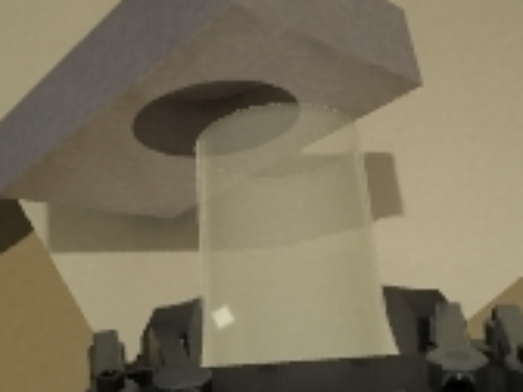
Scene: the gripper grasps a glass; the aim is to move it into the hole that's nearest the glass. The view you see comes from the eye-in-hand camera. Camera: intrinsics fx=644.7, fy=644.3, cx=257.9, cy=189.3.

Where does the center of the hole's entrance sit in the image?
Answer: x=217, y=123
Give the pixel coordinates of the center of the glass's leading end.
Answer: x=277, y=144
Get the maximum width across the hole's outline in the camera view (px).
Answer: 170
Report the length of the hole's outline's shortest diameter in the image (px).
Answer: 74
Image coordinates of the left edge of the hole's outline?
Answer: x=134, y=136
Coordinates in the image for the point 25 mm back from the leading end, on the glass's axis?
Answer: x=283, y=205
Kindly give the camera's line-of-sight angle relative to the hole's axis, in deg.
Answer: 64
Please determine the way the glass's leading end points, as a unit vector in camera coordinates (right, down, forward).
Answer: [-0.07, -0.92, 0.39]
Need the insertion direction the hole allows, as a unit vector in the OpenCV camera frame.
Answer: [-0.15, -0.93, 0.33]
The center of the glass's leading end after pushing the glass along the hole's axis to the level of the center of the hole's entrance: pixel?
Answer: x=272, y=111
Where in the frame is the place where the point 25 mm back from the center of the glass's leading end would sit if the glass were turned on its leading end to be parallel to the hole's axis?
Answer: x=288, y=206
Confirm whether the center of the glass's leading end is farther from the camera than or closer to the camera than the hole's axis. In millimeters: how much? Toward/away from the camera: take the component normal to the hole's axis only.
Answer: Can't tell exactly from this view: somewhere between 10.0 mm closer and 3.0 mm farther. I'd look again from closer, or from another side.
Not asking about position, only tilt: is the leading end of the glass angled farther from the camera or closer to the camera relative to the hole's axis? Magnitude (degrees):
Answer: 4° farther
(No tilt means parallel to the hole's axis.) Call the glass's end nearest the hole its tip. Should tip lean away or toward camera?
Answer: toward
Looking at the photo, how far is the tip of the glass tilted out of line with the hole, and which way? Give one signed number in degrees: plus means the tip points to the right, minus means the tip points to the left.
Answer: 4°
